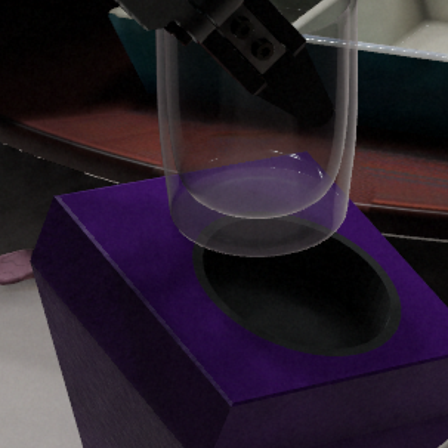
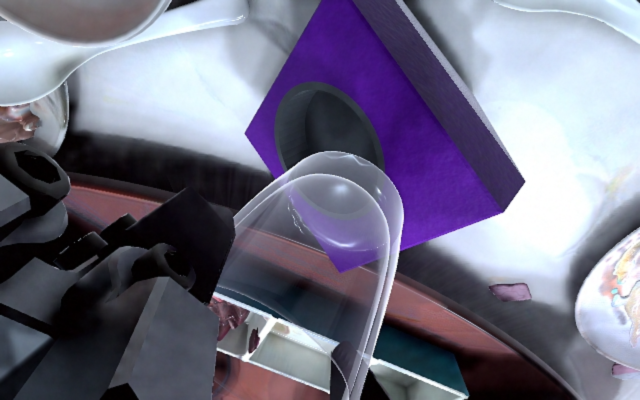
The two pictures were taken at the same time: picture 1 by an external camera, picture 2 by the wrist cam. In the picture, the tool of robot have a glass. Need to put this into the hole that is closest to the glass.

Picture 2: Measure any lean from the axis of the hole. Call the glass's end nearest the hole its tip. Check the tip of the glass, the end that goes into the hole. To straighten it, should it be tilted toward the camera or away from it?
Toward the camera

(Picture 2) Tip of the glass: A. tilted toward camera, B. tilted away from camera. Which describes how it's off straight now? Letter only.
B

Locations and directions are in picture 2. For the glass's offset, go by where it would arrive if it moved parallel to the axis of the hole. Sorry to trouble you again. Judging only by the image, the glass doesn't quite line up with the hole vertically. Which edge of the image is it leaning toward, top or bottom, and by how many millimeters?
Bottom, 21.6 mm

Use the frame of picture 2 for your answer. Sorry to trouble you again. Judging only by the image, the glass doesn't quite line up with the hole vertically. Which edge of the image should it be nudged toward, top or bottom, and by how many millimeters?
Top, 21.6 mm

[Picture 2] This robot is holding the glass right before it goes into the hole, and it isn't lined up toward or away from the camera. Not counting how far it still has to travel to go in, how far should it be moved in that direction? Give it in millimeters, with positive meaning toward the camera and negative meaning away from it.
-3.3 mm

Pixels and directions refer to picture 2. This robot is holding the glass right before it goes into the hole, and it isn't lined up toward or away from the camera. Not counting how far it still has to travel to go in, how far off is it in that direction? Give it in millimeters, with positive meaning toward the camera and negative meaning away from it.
+3.3 mm

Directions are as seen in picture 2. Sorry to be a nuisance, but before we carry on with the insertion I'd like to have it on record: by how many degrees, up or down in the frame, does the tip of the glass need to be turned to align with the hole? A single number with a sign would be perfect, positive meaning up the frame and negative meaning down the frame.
-14°
